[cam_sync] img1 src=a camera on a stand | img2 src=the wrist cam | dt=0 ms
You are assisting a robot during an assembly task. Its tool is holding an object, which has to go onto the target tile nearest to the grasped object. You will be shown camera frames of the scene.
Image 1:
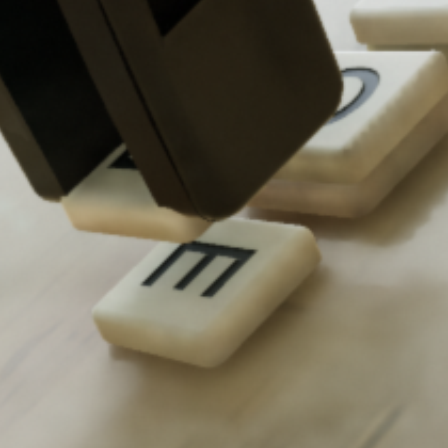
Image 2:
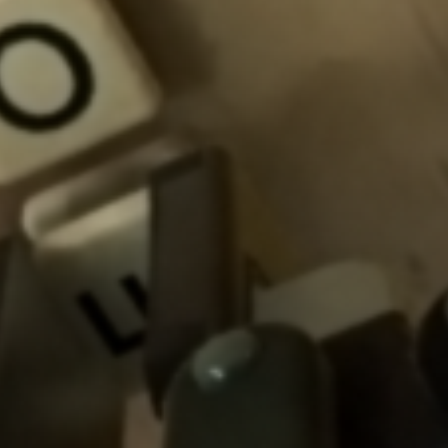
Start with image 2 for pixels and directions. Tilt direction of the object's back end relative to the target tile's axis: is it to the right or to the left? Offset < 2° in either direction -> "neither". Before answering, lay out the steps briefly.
Leading end at (150,280)
10 mm back along its center line: (149,335)
If it were straight, that would be at (150,335)
The difference has a component of 1.2 px to the left
At about 10.97 px/mm, that's 1.2 / 10.97 = 0.1 mm
Its back end leans asin(0.1 / 10) = 1° that way, so its leading end points to the right
=> neither
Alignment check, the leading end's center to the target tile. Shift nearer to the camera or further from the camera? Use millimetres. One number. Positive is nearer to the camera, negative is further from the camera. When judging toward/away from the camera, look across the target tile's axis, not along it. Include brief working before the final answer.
Image 2: leading end at (150,280), target tile at (142,255)
Image 1: leading end at (185,181), target tile at (194,269)
Let g be the gap along the axis, d the offset away from image 2's camera, and s the offset to the right in image 2
s ≈ 0.8 mm
In image 2 it looks 2.5 mm out along the axis: 0.51 g + 0.86 d = 2.5
In image 1 it looks 8.6 mm out along the axis: 0.86 g - 0.06 d - 0.5 s = 8.6
Solving: g = 10.2 mm, d = -3.2 mm
=> -3.2
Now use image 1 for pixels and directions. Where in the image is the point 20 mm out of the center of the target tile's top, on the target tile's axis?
(119,117)
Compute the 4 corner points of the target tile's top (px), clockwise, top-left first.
(81,313), (190,207), (315,222), (200,340)
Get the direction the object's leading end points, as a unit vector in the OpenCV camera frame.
[0.48, 0.72, 0.51]
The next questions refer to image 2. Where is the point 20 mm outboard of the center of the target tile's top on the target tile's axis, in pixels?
(142,361)
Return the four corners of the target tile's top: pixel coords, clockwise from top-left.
(15,220), (182,145), (266,286), (104,357)
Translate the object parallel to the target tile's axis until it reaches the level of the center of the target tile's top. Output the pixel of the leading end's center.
(149,229)
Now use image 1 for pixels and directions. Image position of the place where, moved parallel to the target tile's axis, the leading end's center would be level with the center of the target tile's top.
(222,257)
